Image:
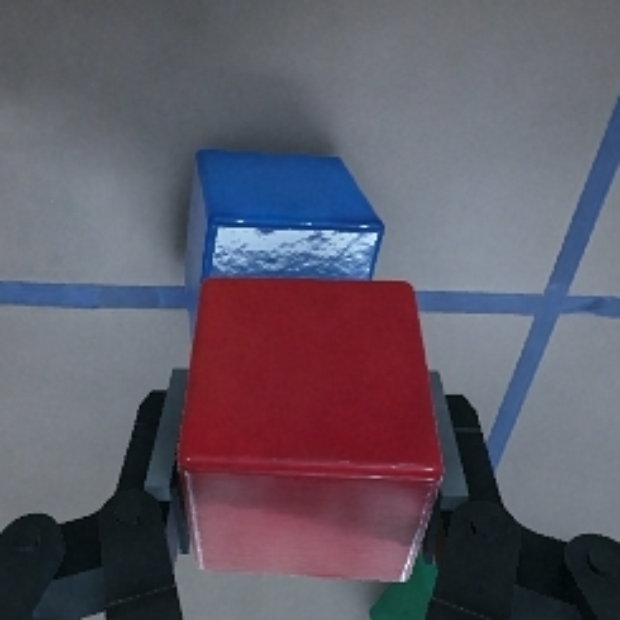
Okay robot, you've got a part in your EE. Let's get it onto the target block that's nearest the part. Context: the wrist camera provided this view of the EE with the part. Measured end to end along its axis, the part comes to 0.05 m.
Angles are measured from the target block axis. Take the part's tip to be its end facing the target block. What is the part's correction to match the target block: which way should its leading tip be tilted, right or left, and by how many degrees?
Left, 14 degrees
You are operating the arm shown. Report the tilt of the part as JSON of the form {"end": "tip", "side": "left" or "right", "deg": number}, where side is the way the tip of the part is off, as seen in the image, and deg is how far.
{"end": "tip", "side": "right", "deg": 14}
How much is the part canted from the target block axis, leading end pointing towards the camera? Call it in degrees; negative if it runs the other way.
10
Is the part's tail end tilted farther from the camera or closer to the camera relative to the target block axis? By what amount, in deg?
Farther, 10 deg
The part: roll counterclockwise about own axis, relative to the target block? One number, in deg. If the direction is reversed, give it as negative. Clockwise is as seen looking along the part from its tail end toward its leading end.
9
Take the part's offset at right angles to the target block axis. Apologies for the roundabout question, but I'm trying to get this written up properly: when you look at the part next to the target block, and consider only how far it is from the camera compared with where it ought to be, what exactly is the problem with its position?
It's too close to the camera
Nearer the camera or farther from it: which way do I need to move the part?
Farther from it.
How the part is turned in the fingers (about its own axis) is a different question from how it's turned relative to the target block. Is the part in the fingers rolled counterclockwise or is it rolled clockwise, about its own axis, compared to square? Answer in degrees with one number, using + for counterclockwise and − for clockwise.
-3
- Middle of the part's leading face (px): (303, 340)
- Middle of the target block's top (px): (287, 298)
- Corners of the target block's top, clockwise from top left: (210, 218), (387, 225), (353, 366), (194, 365)
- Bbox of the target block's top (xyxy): [194, 218, 387, 366]
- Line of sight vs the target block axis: 36 deg
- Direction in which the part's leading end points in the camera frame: [0.07, -0.68, 0.73]
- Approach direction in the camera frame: [-0.11, -0.50, 0.86]
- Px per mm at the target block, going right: 3.5
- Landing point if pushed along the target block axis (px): (286, 292)
